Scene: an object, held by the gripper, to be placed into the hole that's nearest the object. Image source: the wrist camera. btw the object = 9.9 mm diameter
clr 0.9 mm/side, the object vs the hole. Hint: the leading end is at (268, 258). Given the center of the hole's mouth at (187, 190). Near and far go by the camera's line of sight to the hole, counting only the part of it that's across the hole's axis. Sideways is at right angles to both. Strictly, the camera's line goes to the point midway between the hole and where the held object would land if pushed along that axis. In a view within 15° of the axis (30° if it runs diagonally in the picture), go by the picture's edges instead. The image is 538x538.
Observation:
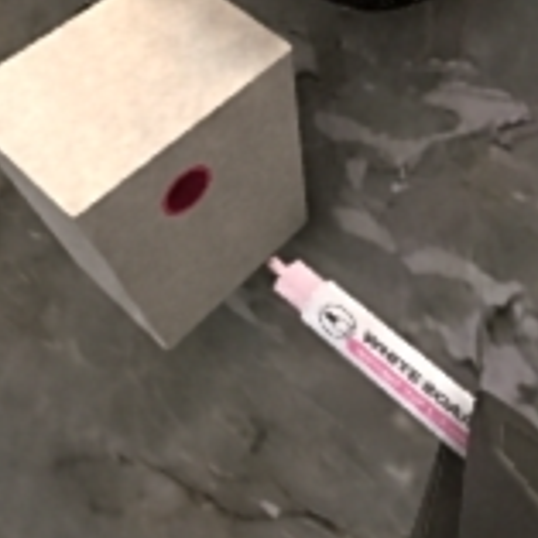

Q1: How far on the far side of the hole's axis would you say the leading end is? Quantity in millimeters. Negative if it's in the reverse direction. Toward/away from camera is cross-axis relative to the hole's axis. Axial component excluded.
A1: 1.7
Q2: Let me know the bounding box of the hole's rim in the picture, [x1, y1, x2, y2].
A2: [166, 169, 207, 211]
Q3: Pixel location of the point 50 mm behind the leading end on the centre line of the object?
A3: (449, 411)
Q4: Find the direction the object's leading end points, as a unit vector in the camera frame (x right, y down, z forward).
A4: [-0.76, -0.58, 0.29]
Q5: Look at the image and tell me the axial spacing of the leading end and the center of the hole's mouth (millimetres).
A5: 25.2 mm
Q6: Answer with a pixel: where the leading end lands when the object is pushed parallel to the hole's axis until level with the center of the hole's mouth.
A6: (190, 192)
